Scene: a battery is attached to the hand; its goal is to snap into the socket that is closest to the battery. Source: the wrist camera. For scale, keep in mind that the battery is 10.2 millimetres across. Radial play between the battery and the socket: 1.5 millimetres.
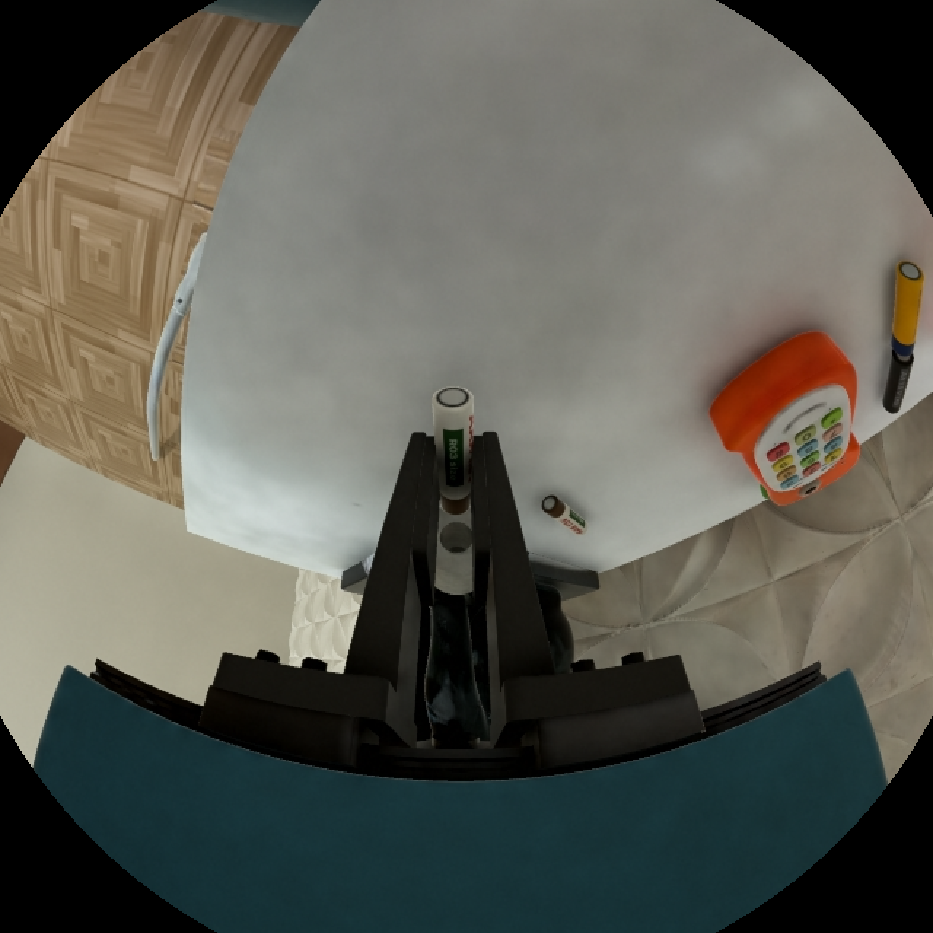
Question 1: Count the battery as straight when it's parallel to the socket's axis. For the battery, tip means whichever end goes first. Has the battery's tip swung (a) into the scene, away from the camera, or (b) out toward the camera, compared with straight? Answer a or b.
b
